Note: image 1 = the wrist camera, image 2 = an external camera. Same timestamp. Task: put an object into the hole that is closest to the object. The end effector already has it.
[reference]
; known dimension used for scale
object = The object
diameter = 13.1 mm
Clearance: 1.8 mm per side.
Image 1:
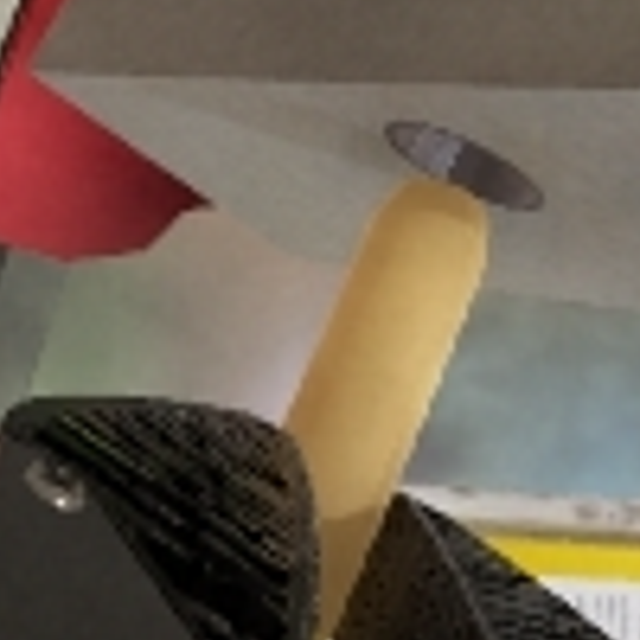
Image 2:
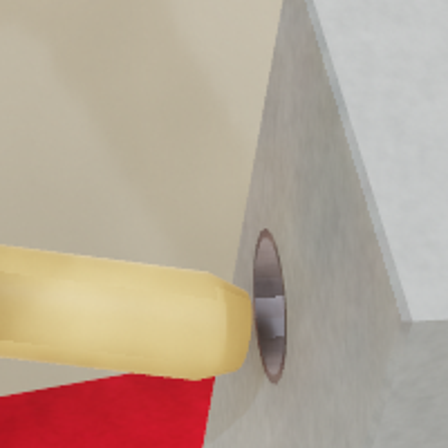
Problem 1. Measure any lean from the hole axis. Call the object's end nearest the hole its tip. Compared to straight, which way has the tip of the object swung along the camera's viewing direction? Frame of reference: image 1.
Away from the camera

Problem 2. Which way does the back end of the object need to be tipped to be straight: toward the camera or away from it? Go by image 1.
The back end needs to be tipped away from the camera.

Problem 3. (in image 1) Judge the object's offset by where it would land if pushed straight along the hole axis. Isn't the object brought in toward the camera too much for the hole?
No

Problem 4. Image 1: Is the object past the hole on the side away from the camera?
Yes

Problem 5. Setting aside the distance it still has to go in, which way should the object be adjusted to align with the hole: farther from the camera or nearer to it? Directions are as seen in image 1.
Nearer

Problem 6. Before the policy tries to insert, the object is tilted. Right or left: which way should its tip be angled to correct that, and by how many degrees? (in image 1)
Right, 3 degrees

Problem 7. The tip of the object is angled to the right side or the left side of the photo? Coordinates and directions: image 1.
It is angled to the left side.

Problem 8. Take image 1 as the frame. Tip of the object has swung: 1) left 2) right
1
